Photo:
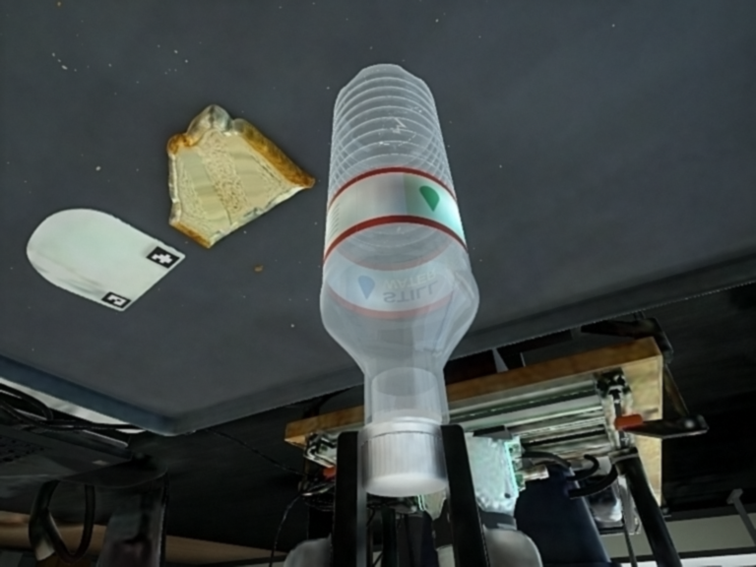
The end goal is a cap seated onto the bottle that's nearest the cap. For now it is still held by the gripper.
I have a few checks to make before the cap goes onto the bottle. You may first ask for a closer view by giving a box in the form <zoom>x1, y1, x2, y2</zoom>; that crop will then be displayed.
<zoom>310, 370, 480, 540</zoom>
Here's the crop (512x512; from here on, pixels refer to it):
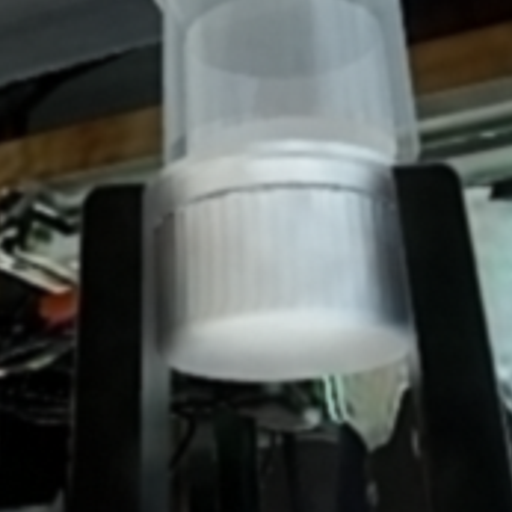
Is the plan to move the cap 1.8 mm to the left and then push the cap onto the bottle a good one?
No. That move goes the wrong way. Move the cap 1.8 mm to the right. Then push it straight on.
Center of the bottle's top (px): (291, 157)
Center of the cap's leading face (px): (275, 183)
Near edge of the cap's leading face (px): (271, 135)
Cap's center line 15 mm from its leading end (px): (286, 339)
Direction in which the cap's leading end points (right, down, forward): [-0.03, -0.79, 0.61]
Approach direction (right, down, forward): [-0.03, -0.78, 0.63]
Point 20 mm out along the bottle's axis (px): (306, 365)
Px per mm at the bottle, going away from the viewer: 3.5
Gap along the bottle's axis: 2.5 mm
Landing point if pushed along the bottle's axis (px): (274, 159)
